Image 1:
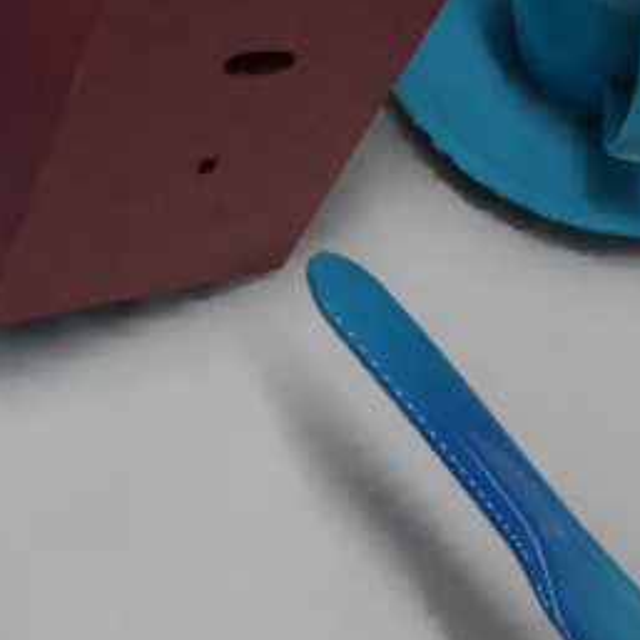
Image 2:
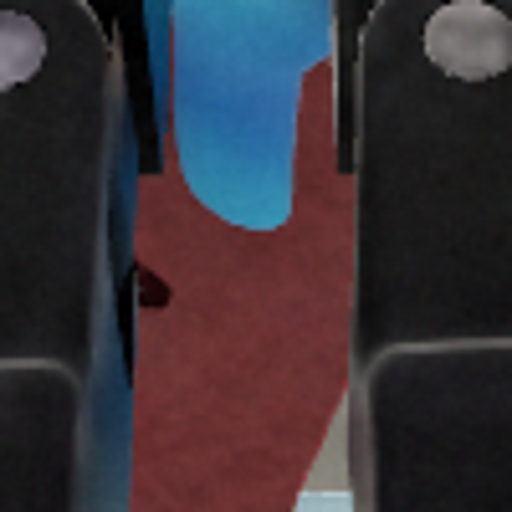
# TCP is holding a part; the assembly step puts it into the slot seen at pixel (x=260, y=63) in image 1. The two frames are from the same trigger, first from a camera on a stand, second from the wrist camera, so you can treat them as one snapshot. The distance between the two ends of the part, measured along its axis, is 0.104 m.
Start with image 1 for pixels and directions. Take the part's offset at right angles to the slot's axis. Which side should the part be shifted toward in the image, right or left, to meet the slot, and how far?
Right, 9 mm
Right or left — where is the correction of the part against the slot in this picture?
Right
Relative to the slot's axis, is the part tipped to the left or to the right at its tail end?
right
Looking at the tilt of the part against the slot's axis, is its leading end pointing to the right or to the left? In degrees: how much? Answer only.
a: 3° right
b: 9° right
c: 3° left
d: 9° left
c
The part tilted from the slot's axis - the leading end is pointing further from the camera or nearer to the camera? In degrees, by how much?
13° nearer
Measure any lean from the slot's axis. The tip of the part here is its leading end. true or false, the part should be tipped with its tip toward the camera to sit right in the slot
false
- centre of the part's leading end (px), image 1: (316, 256)
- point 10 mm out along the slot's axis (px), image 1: (297, 112)
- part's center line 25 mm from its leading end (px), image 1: (438, 404)
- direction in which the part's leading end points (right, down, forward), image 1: [-0.63, -0.76, 0.14]
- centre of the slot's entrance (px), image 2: (118, 274)
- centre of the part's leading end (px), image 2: (236, 214)
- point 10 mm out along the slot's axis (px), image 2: (127, 264)
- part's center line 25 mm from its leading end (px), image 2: (236, 125)
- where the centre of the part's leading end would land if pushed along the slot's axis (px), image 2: (198, 249)
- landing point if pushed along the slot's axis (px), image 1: (203, 100)
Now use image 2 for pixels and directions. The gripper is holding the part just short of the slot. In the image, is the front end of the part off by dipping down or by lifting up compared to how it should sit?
down
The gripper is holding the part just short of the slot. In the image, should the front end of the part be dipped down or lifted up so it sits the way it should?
up
